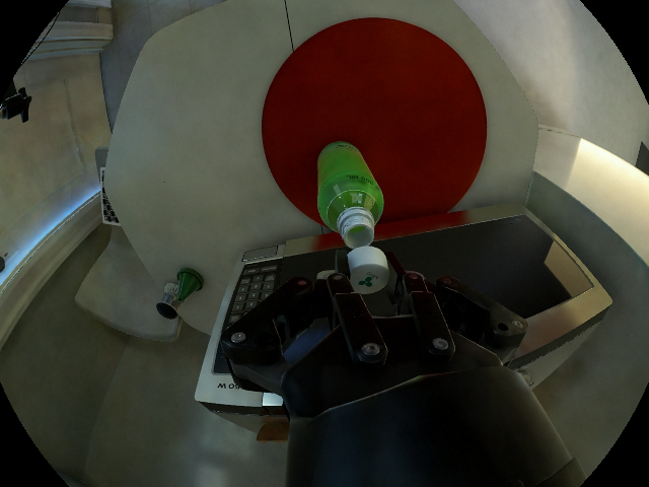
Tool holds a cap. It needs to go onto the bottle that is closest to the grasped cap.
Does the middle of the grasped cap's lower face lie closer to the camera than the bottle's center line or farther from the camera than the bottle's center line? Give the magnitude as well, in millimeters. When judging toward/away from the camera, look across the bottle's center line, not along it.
0 mm

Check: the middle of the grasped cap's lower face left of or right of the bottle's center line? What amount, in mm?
0 mm

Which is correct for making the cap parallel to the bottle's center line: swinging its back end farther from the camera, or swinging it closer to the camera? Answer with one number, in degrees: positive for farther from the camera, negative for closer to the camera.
-2
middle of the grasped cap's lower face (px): (364, 261)
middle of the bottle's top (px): (358, 237)
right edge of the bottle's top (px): (374, 233)
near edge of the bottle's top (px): (355, 224)
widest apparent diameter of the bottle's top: 31 px
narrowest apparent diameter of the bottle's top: 25 px
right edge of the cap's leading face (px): (386, 257)
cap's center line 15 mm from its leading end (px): (367, 277)
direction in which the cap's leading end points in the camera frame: [0.01, -0.62, 0.78]
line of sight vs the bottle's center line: 36°
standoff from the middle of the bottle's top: 30 mm
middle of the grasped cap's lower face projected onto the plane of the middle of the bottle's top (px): (359, 237)
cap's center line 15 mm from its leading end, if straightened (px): (368, 276)
